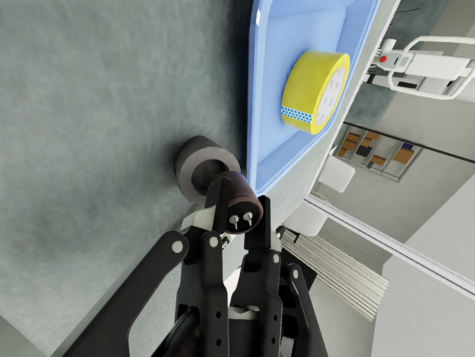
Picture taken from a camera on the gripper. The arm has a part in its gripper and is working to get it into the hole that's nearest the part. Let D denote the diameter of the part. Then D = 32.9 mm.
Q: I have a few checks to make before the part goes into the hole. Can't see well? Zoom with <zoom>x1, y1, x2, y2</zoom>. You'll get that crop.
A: <zoom>170, 130, 280, 240</zoom>
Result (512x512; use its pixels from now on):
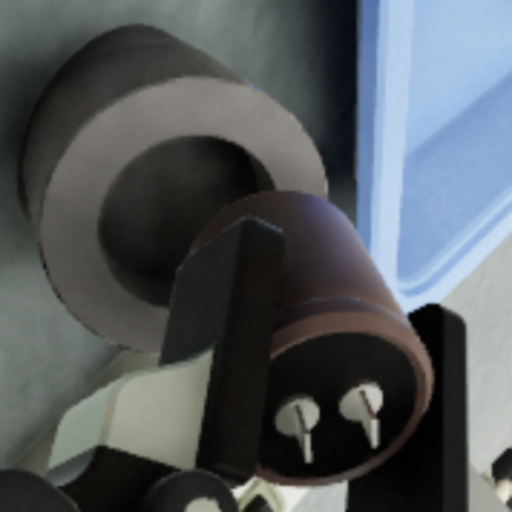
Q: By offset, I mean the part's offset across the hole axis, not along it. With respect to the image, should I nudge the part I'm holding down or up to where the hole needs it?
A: up
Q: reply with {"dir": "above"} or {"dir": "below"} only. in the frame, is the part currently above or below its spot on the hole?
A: {"dir": "below"}
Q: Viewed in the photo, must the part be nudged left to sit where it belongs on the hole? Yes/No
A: Yes
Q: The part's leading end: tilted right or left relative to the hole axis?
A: right
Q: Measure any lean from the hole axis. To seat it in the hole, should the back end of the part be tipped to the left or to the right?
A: right
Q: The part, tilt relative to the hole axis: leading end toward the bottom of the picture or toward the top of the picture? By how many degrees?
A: up, 7.7 degrees
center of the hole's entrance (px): (192, 225)
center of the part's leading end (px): (272, 267)
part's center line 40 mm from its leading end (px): (332, 416)
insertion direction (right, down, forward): [-0.36, -0.36, 0.86]
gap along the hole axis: 0.010 m
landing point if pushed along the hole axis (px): (256, 246)
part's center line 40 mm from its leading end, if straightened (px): (363, 380)
